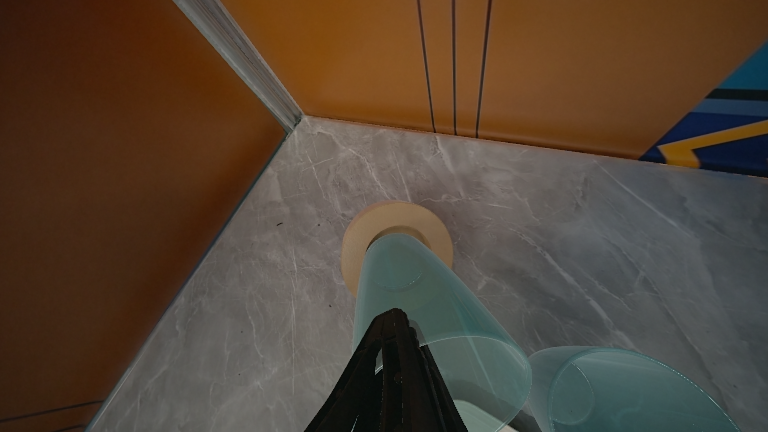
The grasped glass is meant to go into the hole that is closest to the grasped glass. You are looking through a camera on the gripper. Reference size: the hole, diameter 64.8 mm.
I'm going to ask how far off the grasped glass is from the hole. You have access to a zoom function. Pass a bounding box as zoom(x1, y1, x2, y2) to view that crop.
zoom(270, 160, 490, 380)
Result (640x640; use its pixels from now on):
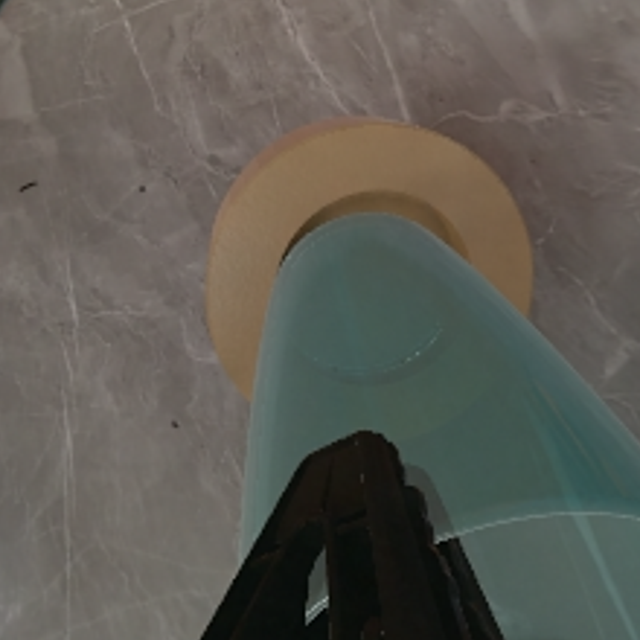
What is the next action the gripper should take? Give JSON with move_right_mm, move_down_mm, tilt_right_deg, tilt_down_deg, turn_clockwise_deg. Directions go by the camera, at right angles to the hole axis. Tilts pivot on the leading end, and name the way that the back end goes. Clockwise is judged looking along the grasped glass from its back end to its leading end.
{"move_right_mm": 5.7, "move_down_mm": 1.7, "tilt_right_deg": 1, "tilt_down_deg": -12, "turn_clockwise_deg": 0}
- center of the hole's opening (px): [376, 290]
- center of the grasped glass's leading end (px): [363, 294]
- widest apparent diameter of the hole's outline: 203 px
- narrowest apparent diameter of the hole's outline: 189 px
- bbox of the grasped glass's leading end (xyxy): [271, 210, 452, 370]
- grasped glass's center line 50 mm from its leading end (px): [403, 407]
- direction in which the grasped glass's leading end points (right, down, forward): [-0.14, -0.35, 0.93]
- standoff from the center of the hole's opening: 8 mm
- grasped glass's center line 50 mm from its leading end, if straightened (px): [407, 365]
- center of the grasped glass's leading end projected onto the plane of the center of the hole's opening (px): [358, 286]
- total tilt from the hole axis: 12°
